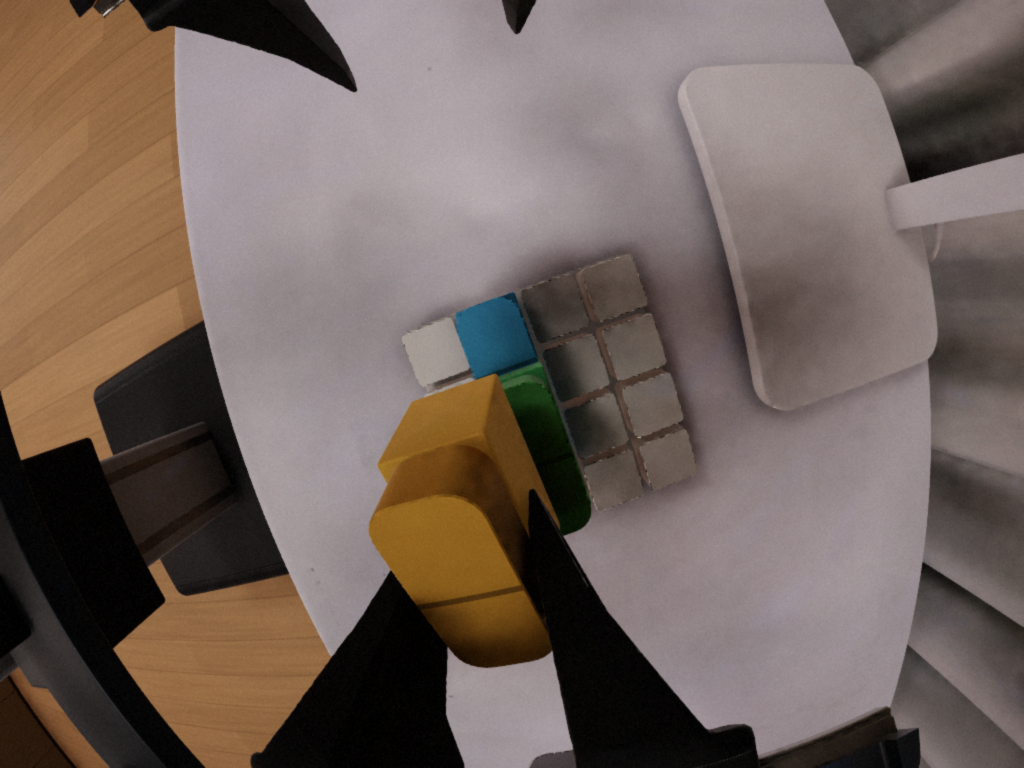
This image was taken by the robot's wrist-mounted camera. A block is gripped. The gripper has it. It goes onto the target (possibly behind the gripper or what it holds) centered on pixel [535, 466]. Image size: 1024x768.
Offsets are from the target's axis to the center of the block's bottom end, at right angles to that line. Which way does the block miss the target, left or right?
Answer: left
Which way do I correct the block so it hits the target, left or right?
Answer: right
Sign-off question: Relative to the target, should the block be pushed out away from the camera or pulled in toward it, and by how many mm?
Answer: Out away from the camera, 3 mm
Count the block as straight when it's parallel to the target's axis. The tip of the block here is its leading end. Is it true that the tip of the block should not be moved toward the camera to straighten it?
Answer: Yes
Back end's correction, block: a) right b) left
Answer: a
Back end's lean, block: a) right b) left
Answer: b
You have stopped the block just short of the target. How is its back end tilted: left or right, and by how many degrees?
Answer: Left, 2°
